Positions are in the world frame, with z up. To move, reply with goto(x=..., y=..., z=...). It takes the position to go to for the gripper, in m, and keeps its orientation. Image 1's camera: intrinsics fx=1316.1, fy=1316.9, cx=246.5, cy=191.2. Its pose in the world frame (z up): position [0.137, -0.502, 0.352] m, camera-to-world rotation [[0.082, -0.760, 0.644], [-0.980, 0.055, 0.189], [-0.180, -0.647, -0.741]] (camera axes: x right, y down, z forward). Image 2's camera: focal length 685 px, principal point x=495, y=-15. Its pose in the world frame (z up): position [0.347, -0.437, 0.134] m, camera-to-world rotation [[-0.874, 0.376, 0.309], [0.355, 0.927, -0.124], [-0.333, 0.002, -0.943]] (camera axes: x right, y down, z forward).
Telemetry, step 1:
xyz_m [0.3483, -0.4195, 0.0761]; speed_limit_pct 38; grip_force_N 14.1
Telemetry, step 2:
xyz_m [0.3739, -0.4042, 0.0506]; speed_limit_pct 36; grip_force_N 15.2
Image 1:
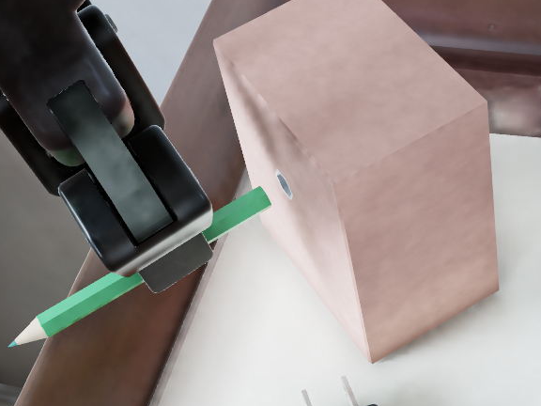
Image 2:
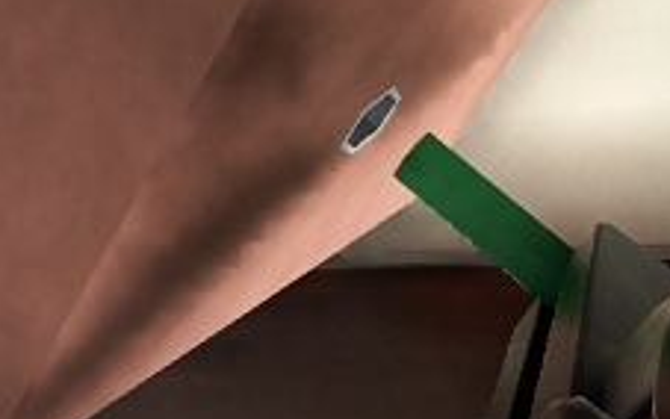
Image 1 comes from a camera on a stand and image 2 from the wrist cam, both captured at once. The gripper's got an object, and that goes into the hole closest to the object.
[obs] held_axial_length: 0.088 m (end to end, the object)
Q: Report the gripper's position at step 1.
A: [0.3483, -0.4195, 0.0761]
